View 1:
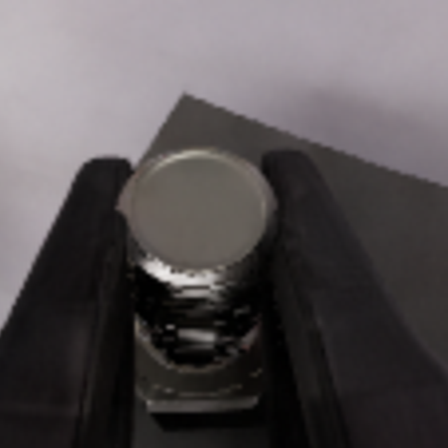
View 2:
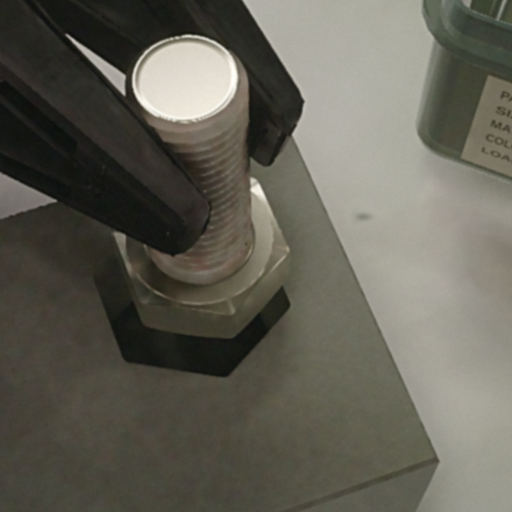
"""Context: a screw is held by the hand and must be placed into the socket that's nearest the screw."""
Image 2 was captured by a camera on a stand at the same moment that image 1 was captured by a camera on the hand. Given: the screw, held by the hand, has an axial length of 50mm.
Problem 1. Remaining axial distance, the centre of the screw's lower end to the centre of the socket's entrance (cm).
0.43 cm

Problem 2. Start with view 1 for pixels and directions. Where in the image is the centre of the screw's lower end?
[197, 335]

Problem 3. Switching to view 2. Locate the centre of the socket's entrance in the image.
[191, 290]

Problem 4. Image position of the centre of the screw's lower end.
[202, 267]

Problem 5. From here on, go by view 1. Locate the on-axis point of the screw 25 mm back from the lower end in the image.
[197, 285]

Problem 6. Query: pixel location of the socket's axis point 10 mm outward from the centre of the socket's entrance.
[215, 322]

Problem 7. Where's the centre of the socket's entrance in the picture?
[215, 343]

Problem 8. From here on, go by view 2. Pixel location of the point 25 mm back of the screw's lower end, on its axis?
[194, 183]

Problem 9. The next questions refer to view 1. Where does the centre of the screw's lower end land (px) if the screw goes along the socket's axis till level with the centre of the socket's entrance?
[197, 343]

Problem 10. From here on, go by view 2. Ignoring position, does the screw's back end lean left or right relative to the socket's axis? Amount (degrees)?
3.4 degrees left

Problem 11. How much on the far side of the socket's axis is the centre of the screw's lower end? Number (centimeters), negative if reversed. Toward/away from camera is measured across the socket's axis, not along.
0.19

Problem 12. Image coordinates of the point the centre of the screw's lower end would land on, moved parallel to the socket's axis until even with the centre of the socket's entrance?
[201, 279]

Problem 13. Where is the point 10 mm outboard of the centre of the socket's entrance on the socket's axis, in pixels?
[192, 261]

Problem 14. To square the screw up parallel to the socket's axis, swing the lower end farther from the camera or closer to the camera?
Farther

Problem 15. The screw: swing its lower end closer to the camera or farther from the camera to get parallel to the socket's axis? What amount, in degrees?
1.7 degrees farther

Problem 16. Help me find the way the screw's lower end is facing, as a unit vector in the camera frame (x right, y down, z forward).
[0.04, 0.44, 0.89]

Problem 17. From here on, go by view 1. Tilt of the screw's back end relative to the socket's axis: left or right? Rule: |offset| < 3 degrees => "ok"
ok
